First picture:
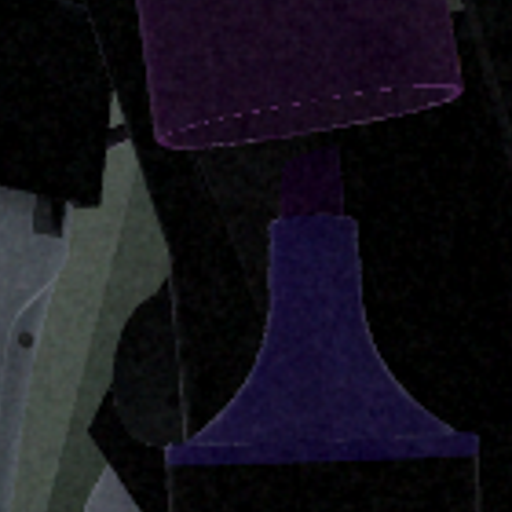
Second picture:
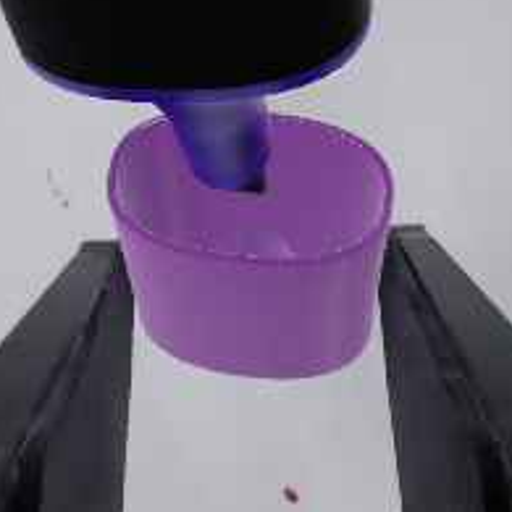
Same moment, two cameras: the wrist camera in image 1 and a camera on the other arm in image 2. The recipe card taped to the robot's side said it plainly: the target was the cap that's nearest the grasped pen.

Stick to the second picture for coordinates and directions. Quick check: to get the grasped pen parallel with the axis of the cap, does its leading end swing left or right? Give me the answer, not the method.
Left
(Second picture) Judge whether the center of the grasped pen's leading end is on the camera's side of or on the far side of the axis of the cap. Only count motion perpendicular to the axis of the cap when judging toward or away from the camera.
Camera's side
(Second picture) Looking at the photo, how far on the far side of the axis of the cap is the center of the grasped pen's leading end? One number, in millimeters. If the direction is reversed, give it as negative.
-2
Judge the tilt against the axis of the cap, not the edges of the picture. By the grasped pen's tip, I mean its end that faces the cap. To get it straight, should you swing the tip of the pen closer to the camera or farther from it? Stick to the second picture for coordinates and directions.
farther
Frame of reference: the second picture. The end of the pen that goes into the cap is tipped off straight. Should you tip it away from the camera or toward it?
away
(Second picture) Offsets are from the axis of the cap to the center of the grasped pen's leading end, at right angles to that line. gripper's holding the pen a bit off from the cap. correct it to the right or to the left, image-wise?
to the right
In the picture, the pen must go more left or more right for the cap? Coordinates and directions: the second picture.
More right
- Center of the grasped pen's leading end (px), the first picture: (311, 145)
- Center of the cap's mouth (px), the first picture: (309, 117)
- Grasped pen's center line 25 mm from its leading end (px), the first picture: (321, 429)
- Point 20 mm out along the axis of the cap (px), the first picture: (345, 345)
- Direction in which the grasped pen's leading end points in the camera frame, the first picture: [-0.04, -1.00, -0.02]
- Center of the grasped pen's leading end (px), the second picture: (241, 189)
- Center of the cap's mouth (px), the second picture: (249, 183)
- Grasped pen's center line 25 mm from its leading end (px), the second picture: (195, 20)
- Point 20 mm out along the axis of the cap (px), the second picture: (243, 62)
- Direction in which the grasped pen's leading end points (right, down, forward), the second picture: [0.15, 0.64, 0.75]
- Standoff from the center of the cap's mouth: 2 mm
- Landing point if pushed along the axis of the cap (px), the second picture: (242, 200)
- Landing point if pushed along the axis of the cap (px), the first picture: (307, 121)
